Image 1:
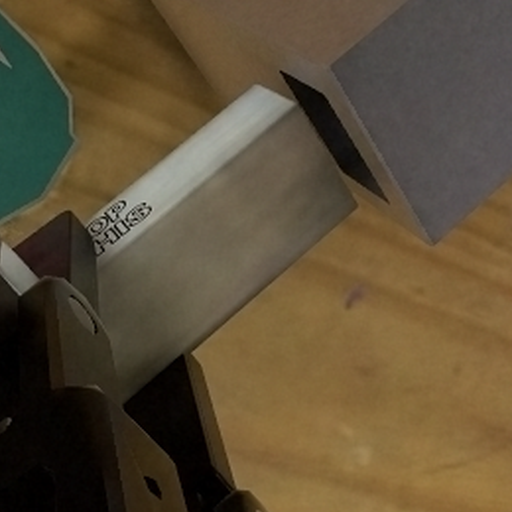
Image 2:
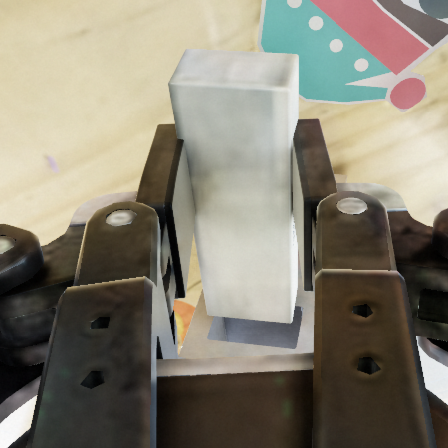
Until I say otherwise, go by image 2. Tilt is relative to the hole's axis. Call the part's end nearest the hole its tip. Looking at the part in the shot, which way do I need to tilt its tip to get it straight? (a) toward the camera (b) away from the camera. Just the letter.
a

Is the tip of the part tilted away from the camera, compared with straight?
Yes

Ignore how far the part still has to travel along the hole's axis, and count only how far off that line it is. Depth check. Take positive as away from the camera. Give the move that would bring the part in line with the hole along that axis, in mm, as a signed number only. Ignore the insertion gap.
-6.1

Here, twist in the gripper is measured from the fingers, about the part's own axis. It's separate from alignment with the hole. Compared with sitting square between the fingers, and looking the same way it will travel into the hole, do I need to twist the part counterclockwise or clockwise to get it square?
counterclockwise

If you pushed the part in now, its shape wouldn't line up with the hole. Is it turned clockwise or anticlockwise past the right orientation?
It's turned anticlockwise past it.

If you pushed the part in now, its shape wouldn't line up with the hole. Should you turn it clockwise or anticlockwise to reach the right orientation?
Turn it clockwise.

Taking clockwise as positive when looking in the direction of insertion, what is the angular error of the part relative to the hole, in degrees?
-2°
